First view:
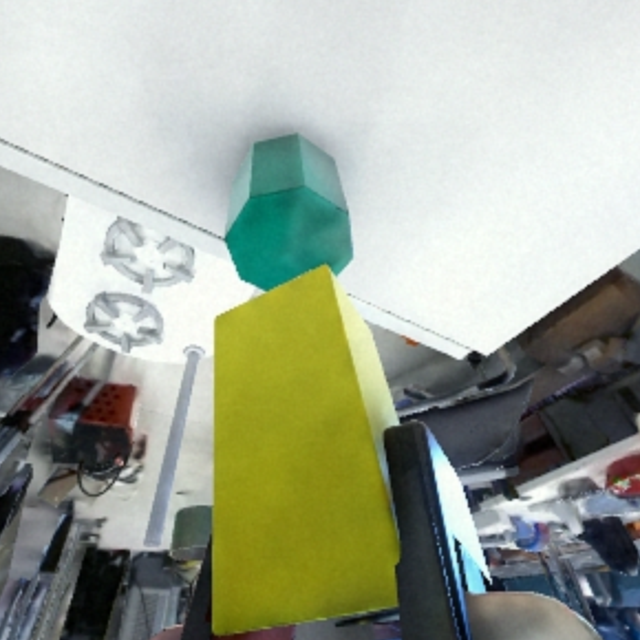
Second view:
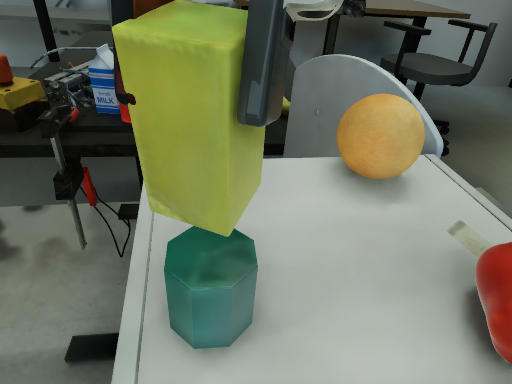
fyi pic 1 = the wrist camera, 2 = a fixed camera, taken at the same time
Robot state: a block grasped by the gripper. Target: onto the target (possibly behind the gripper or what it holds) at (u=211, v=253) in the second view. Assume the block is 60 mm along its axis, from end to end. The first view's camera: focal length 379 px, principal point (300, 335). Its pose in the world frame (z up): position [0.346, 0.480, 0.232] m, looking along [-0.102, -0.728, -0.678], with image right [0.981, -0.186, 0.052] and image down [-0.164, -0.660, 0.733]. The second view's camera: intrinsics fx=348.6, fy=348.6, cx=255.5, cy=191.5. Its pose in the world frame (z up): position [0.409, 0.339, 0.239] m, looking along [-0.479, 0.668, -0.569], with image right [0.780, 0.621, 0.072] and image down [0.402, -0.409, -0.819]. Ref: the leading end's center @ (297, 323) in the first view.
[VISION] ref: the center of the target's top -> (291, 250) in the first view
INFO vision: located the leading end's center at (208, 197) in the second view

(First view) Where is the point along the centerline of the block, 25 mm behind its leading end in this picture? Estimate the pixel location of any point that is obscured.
(312, 414)
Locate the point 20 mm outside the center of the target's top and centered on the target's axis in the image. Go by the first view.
(293, 293)
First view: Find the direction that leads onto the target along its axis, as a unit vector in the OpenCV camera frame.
[-0.05, -0.73, 0.68]
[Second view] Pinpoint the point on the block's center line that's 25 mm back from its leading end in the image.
(205, 138)
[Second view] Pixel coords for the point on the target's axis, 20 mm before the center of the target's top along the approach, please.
(211, 215)
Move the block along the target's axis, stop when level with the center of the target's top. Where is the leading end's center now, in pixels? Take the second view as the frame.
(208, 255)
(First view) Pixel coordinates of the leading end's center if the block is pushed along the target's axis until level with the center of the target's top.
(292, 254)
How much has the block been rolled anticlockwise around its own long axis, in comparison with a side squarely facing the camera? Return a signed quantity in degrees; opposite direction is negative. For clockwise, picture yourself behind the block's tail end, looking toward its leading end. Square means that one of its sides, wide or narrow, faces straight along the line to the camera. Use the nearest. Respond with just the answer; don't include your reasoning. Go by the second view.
-29
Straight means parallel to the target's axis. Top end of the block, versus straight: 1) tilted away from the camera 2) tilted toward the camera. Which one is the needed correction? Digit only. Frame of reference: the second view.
1
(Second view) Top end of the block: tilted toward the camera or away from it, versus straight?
Toward
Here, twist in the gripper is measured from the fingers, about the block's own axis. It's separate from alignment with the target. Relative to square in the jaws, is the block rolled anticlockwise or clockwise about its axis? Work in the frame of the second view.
clockwise
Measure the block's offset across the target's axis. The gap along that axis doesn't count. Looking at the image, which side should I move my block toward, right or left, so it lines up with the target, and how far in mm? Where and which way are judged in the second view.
Right, 1.2 mm
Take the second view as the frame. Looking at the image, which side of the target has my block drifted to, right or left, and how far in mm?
Left, 1.2 mm
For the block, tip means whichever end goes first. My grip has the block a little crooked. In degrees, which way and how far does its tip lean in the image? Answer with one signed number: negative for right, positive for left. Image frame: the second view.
-2°
